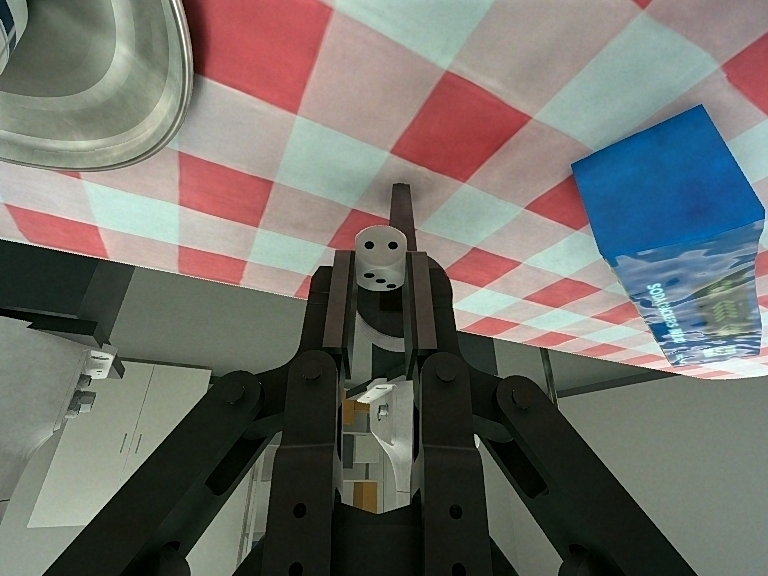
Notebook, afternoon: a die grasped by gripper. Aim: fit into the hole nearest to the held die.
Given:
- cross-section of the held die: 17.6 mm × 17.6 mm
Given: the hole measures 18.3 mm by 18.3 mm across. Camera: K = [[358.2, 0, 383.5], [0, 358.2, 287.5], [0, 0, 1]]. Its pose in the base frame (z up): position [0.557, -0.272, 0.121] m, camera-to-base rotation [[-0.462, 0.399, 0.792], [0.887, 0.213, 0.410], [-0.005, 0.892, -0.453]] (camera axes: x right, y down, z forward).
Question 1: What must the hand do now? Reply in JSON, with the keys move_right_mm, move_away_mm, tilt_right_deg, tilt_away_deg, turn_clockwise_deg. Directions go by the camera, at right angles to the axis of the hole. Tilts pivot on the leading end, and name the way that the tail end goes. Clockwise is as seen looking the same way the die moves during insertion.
{"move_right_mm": 9.5, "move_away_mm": -1.7, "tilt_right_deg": 0, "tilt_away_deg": 0, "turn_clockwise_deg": 1}

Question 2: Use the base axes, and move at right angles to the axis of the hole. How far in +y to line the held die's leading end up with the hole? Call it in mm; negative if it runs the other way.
8

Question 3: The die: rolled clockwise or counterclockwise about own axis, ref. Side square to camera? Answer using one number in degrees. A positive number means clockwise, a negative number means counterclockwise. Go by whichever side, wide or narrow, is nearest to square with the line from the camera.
-2

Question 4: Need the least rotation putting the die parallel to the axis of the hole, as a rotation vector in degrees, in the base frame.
[0, 0, 0]

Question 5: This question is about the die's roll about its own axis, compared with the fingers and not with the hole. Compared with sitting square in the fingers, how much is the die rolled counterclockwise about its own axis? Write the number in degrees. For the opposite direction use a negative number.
1

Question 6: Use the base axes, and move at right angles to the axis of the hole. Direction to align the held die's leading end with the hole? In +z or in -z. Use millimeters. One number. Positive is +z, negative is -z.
3

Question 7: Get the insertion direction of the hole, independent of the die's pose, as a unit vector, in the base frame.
[0.90, 0.43, 0.00]

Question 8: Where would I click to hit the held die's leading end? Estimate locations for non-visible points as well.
(380, 271)

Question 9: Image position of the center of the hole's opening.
(402, 290)

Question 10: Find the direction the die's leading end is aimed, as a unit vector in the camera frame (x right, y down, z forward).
[-0.03, 0.45, 0.89]

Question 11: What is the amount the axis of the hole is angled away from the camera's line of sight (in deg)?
27

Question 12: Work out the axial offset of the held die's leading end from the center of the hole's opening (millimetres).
11

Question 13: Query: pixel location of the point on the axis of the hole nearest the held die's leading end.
(404, 278)

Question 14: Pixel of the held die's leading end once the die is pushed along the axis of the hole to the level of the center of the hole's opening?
(379, 284)
